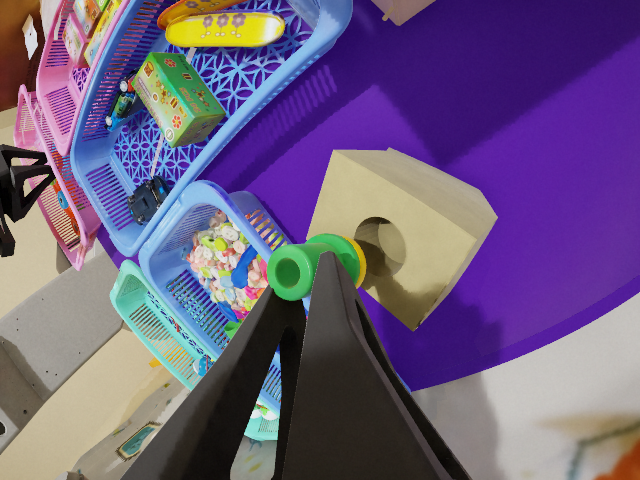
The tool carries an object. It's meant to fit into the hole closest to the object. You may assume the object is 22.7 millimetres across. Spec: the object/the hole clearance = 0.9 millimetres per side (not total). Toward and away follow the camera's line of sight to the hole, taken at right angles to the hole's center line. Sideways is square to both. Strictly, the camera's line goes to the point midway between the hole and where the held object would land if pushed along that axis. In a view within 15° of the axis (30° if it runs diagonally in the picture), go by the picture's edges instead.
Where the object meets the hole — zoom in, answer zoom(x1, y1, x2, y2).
zoom(170, 160, 420, 410)
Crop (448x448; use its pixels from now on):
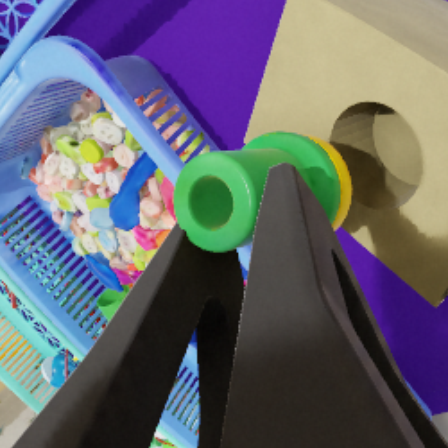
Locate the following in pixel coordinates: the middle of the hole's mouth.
(373, 157)
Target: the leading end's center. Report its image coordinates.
(300, 189)
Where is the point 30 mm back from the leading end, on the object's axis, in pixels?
(215, 202)
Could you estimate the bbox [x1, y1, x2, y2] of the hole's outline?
[329, 101, 422, 210]
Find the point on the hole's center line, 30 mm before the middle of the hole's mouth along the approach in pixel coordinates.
(280, 199)
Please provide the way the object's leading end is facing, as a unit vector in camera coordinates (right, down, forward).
[0.49, 0.01, 0.87]
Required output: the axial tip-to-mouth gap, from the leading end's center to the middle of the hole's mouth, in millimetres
18 mm
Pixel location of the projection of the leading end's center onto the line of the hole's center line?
(323, 180)
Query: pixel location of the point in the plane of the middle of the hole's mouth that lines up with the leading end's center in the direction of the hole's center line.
(351, 165)
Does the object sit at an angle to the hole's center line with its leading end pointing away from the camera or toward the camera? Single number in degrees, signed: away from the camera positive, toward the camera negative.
21
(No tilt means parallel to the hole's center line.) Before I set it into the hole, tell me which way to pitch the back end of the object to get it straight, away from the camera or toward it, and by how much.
Away from the camera by 21°
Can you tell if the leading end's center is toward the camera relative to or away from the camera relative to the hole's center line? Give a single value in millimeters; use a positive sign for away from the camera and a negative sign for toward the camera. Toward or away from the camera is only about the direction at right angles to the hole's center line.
7
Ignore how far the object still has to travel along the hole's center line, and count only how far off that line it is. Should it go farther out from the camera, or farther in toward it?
Farther in toward the camera, 7 mm.
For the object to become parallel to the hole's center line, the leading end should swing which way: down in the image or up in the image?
Up
